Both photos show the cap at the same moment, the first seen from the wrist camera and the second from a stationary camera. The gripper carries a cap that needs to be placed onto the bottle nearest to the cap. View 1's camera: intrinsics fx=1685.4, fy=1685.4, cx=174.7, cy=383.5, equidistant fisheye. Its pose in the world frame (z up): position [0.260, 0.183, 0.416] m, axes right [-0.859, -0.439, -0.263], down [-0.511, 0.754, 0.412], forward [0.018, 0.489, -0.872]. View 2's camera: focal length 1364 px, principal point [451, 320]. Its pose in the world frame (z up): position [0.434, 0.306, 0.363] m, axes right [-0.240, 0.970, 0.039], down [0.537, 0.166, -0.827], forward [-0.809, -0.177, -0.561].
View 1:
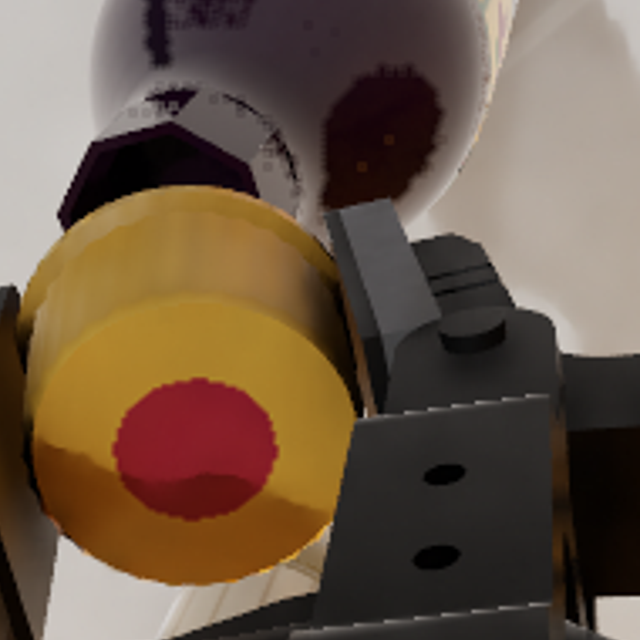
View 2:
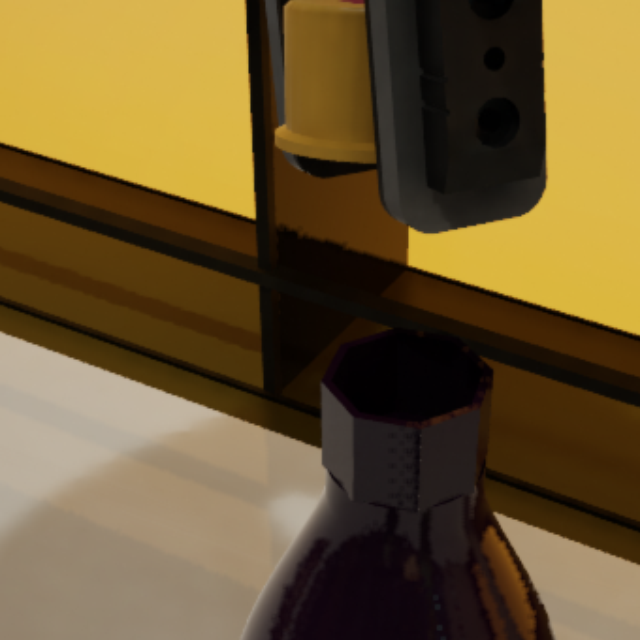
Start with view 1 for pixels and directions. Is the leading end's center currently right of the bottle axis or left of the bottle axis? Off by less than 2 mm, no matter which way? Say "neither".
Right
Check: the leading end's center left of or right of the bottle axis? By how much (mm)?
Right, 11.5 mm
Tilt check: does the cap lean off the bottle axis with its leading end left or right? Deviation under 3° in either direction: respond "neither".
Left
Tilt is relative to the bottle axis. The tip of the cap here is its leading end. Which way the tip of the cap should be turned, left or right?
It should be turned to the right.
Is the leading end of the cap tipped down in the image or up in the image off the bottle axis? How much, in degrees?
Up, 2.9°
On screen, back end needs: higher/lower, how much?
Higher, 2.9°
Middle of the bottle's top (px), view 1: [164, 230]
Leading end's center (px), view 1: [186, 345]
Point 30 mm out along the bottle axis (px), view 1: [83, 329]
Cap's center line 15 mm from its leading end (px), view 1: [193, 422]
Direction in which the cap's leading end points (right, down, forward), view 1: [-0.03, -0.47, 0.88]
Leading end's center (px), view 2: [390, 143]
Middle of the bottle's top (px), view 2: [408, 374]
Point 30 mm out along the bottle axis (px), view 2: [413, 201]
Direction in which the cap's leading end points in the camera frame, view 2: [-0.02, 0.96, 0.29]
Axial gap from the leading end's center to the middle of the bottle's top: 33.3 mm
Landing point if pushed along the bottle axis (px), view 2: [387, 332]
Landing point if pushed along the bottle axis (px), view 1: [261, 230]
